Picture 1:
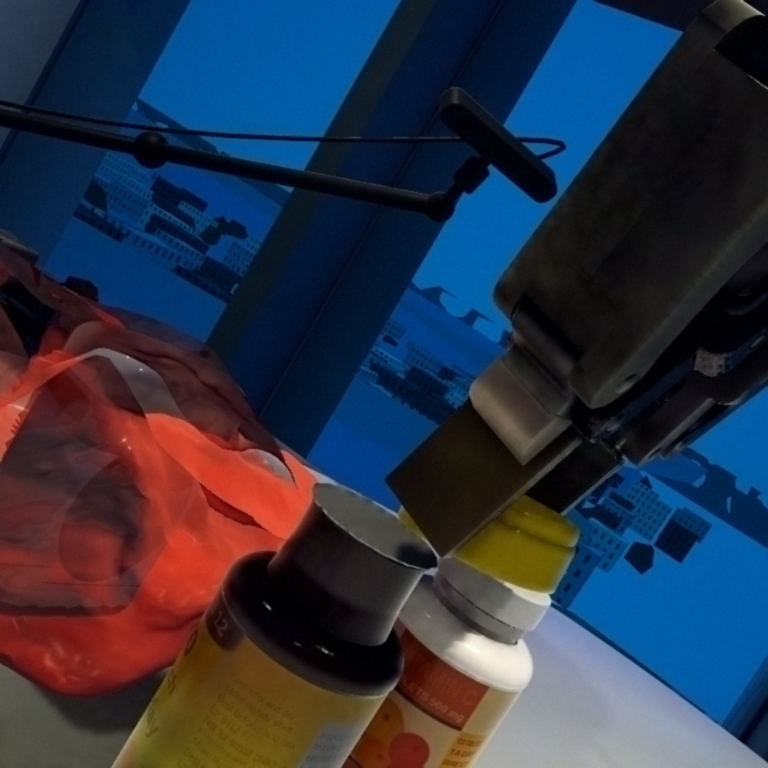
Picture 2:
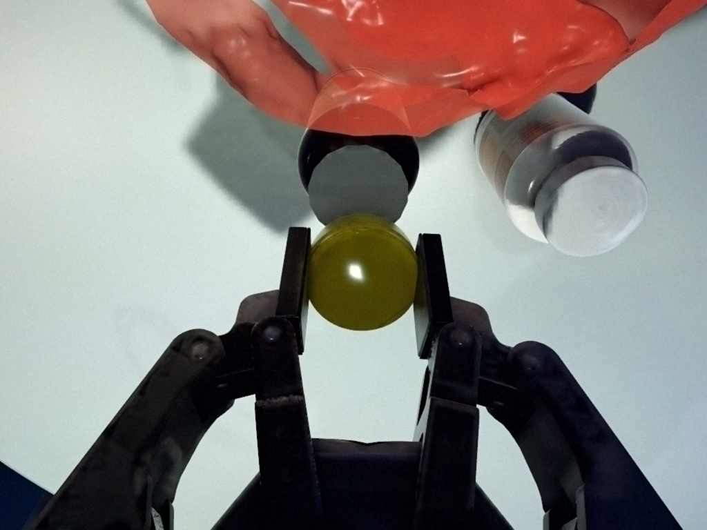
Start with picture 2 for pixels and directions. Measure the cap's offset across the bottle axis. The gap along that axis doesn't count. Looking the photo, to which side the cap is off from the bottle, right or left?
Right

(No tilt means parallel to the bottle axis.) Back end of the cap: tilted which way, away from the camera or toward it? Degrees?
Toward the camera, 8°

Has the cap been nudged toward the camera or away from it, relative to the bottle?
Away from it

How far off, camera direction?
24 mm too far from the camera.

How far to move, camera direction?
24 mm toward the camera.
